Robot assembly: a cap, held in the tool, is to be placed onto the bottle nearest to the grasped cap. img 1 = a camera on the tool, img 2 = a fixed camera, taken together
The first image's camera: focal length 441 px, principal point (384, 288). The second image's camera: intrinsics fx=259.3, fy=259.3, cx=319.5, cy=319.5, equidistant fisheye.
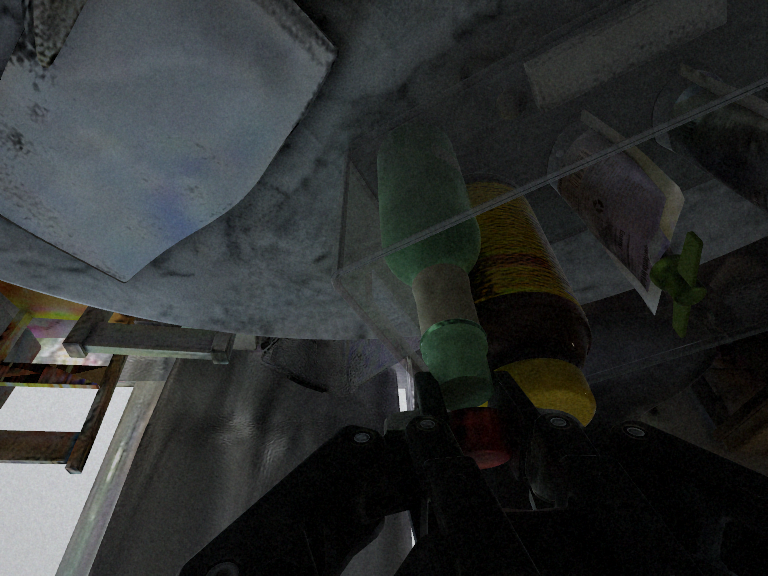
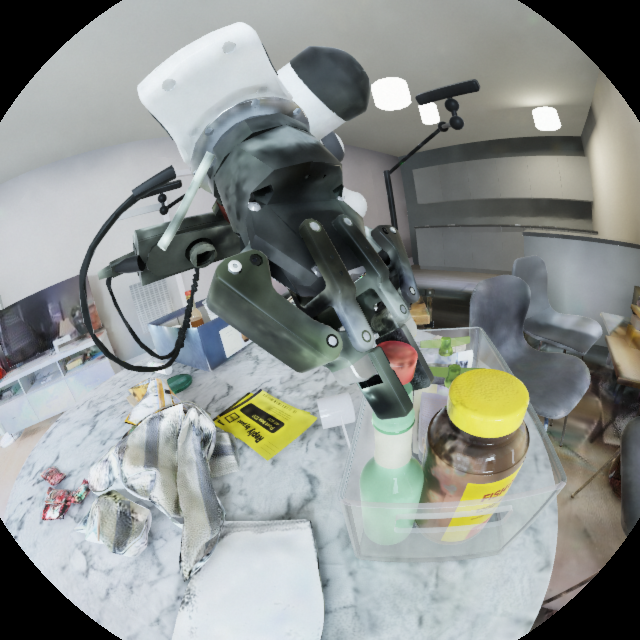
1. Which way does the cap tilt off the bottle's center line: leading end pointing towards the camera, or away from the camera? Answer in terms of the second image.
away

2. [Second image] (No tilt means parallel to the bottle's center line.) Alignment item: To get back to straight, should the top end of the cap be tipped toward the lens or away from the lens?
The top end should be tipped 5° away from the lens.

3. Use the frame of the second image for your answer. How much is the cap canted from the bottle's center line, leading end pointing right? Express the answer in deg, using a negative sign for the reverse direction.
-8

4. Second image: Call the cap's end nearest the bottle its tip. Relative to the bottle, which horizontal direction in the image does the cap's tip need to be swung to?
Right

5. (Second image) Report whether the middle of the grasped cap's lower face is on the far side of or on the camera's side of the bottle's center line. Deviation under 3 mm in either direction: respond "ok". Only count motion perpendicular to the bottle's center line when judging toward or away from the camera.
ok
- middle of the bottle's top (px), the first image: (463, 394)
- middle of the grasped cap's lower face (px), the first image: (469, 420)
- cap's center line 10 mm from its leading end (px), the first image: (474, 450)
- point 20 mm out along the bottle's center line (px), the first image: (474, 447)
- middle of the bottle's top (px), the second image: (393, 387)
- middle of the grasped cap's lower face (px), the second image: (392, 372)
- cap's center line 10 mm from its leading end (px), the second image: (394, 356)
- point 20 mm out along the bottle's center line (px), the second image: (392, 356)
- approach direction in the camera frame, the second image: [0.16, 0.93, 0.33]
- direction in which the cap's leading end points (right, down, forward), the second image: [0.04, 0.90, 0.44]
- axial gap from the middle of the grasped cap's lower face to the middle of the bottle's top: 10 mm
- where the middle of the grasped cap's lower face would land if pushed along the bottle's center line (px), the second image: (393, 387)
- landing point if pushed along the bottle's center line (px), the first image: (464, 393)
